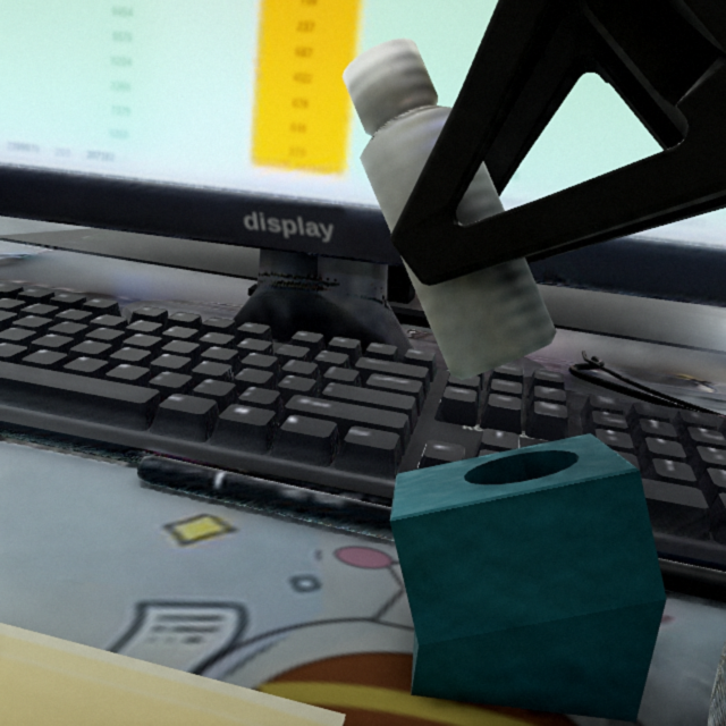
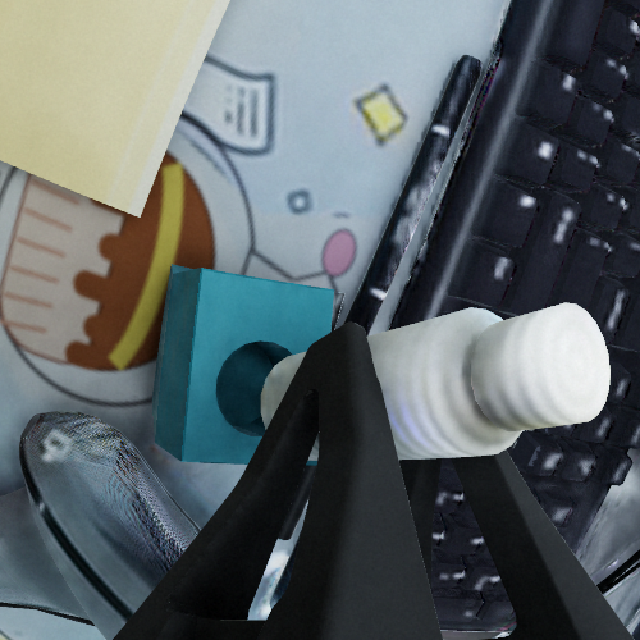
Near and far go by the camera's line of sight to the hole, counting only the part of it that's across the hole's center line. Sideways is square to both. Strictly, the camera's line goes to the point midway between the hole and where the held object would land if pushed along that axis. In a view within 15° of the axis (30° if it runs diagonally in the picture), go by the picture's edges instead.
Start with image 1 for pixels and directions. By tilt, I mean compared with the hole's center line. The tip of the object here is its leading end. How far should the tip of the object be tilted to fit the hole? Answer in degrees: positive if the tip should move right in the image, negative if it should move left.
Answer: -10°

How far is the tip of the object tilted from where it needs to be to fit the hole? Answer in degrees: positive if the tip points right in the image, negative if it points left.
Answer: +10°

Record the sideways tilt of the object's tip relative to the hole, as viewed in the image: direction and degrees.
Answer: Right, 10°

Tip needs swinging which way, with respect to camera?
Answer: Away from the camera.

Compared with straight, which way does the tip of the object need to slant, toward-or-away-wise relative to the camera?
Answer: Away from the camera

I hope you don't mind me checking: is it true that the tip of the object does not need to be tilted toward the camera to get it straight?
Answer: Yes

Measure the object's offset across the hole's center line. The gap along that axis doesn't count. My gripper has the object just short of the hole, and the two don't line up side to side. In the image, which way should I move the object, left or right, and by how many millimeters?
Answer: Left, 2.0 mm
